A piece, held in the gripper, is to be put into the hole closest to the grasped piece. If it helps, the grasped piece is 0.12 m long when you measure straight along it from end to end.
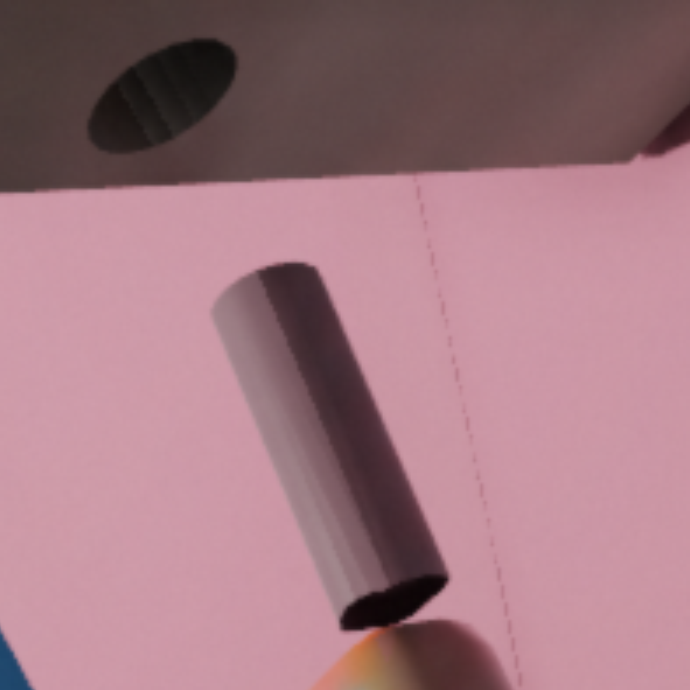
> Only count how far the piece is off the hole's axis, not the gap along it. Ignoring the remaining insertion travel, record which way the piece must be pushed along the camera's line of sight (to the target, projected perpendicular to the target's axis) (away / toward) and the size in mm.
Toward, 7.4 mm
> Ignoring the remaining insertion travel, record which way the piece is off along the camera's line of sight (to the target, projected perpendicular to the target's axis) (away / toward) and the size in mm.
Away, 7.4 mm
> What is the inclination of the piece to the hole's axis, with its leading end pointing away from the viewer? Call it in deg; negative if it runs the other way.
+7
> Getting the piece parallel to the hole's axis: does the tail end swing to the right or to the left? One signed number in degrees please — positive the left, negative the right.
-5
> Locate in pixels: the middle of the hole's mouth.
[163, 97]
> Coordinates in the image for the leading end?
[265, 295]
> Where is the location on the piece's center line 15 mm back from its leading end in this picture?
[343, 466]
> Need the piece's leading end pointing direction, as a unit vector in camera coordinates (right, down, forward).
[-0.40, -0.89, 0.21]
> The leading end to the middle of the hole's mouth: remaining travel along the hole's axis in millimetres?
13.5 mm
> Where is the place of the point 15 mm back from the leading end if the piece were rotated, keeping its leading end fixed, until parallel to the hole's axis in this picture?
[363, 465]
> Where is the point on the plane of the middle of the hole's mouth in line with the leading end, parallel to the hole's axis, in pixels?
[178, 144]
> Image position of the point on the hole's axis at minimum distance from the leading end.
[254, 255]
